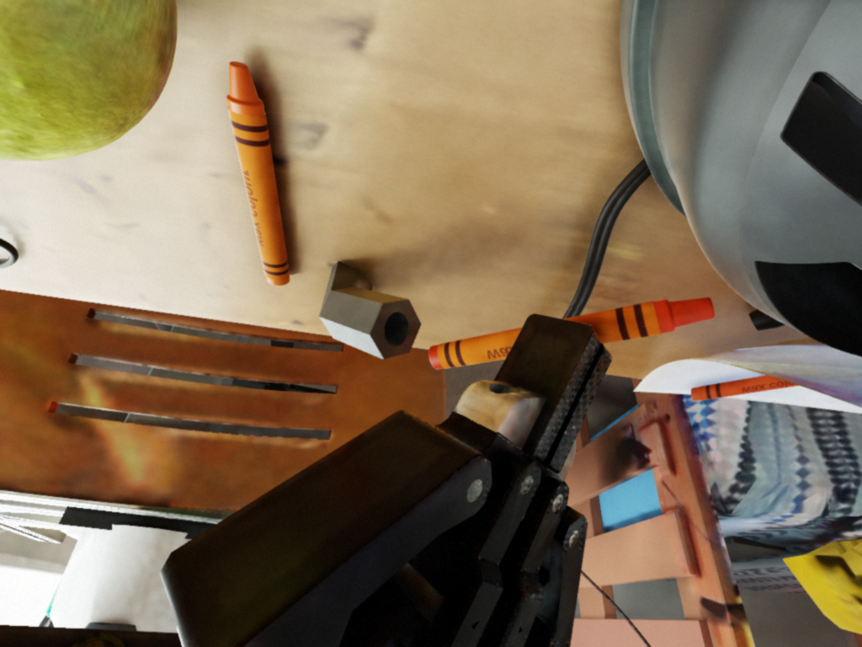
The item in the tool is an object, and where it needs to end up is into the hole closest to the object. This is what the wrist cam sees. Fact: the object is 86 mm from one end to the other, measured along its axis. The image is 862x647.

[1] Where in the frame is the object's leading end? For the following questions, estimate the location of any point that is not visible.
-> [433, 358]
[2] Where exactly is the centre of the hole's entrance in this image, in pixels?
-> [396, 329]
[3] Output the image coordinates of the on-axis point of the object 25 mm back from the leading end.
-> [494, 347]
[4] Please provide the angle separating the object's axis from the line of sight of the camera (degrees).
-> 55
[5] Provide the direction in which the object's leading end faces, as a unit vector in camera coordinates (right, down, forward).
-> [-0.80, 0.19, 0.57]
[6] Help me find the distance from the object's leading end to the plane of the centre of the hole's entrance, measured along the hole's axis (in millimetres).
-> 3.3
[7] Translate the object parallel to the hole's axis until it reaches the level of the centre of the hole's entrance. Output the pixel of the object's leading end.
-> [427, 355]
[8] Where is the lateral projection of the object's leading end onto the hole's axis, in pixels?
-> [402, 331]
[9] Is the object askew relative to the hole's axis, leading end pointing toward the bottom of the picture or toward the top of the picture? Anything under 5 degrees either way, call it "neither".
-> down
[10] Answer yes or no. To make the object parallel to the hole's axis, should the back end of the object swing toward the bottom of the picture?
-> yes
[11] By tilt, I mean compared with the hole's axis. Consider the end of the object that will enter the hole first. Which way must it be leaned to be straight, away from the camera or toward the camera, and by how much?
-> Away from the camera, 6°
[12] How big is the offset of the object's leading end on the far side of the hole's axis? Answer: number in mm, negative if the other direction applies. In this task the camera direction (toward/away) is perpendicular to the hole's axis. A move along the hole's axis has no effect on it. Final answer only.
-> 17.7
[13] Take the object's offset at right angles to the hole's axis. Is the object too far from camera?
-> Yes
